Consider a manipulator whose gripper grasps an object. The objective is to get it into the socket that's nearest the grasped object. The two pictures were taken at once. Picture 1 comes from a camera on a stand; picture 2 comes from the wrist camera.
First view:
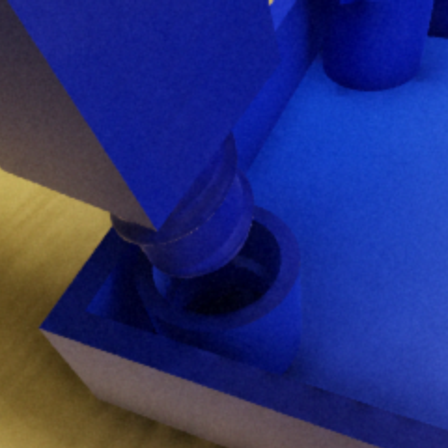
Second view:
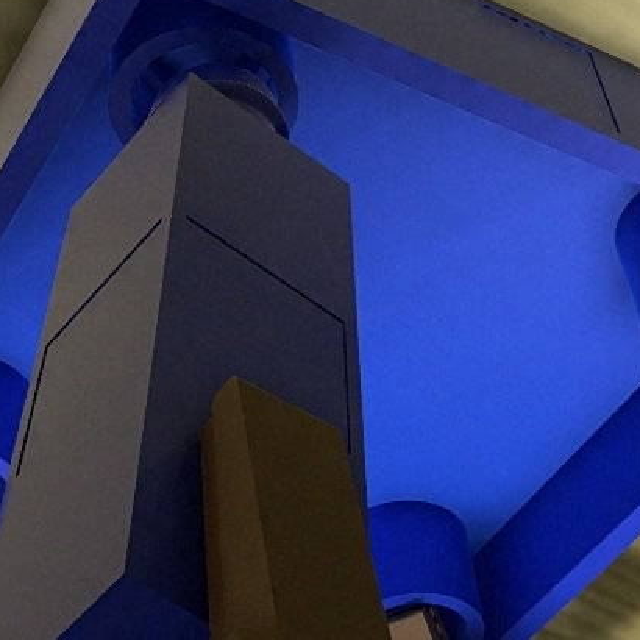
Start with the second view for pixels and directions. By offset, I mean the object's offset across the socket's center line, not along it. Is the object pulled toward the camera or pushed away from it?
pulled

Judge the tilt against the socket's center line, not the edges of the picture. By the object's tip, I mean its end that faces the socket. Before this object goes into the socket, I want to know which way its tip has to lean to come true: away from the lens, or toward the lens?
Toward the lens

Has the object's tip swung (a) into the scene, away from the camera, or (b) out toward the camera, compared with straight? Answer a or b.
a

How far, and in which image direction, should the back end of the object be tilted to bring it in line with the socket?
4° to the right

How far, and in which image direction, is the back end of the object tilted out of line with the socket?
4° to the left

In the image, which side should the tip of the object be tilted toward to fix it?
Left

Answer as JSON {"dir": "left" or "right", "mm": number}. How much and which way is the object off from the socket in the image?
{"dir": "right", "mm": 1.9}
